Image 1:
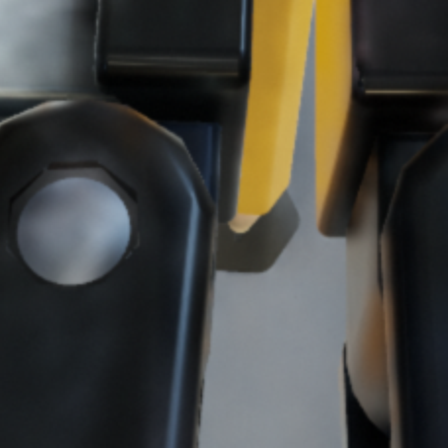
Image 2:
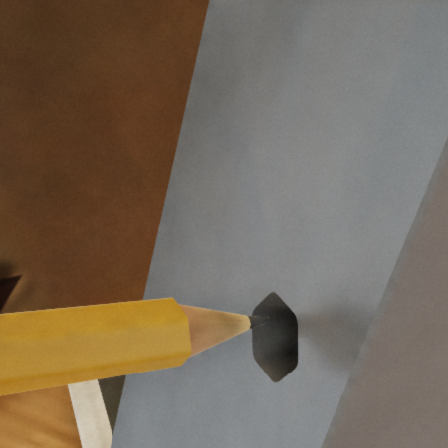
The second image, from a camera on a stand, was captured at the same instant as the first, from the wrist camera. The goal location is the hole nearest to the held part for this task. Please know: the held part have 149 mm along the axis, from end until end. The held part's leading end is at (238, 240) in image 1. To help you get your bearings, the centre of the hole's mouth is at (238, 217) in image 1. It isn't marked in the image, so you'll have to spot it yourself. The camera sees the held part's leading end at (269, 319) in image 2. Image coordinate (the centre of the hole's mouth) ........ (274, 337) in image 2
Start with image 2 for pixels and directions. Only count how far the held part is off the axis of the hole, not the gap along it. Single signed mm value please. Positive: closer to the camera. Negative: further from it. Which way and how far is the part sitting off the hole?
1.7
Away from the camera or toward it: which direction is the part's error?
Toward the camera.
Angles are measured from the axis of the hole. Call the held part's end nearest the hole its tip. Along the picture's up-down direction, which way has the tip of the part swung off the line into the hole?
Upward
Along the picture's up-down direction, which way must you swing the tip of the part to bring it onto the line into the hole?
Downward
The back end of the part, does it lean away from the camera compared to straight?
Yes
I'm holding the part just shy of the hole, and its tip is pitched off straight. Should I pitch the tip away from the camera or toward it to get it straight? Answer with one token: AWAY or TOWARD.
AWAY
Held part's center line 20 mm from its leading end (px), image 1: (249, 129)
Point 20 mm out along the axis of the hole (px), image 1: (247, 121)
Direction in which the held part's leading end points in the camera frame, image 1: [-0.13, 0.63, 0.77]
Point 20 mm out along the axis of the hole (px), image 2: (110, 352)
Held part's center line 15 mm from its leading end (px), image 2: (147, 335)
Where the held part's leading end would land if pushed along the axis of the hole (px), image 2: (279, 319)
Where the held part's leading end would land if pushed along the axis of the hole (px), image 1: (237, 246)
